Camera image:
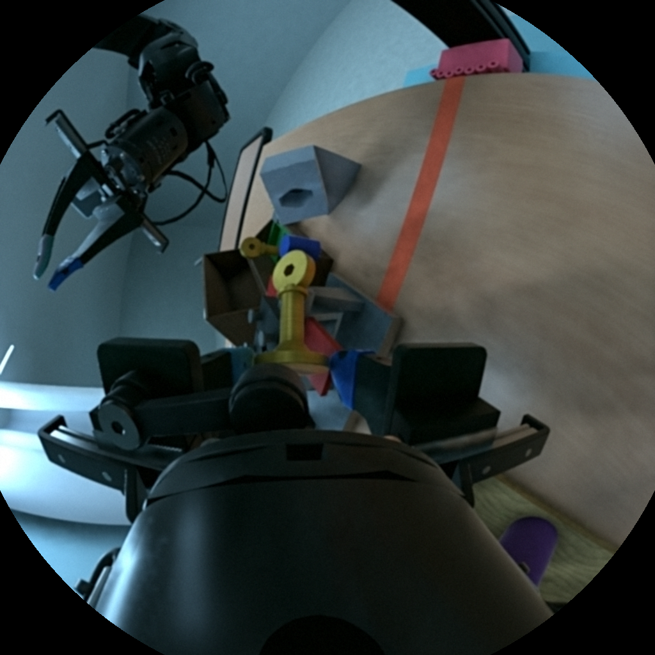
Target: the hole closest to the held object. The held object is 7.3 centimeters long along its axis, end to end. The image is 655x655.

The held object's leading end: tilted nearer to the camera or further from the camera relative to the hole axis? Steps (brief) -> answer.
If it were straight, the held object would be seen about 41° from end-on
It's seen about 54° from end-on
Its tail end leans 54 - 41 = 13° further from the camera, so its leading end points nearer to the camera
Final answer: Nearer

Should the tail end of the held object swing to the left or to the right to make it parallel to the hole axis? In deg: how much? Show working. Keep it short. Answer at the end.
Leading end at [293, 254]
50 mm back along its center line: [291, 329]
If it were straight, that would be at [293, 319]
The difference has a component of 1.4 px to the left
At about 1.89 px/mm, that's 1.4 / 1.89 = 0.7 mm
Its tail end leans asin(0.7 / 50) = 1° that way, so its leading end points to the right
Final answer: Right, 1 degree

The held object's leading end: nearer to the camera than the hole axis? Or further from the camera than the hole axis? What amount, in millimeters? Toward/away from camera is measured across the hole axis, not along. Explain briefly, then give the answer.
Leading end at [293, 254], hole at [296, 198]
Gap along the axis ≈ 76.1 mm
Pushed straight in, it lands at [295, 198]
Its miss has a component of 0.0 px nearer to the camera
Scale that way ≈ 0.99 px/mm
Offset = 0.0 / 0.99 = 0.0 mm
Final answer: 0.0 mm
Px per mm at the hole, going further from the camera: 1.0
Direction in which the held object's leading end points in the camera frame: [-0.04, -0.94, 0.33]
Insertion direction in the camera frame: [-0.08, -0.84, 0.54]
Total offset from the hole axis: 0.5 mm
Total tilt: 13 degrees
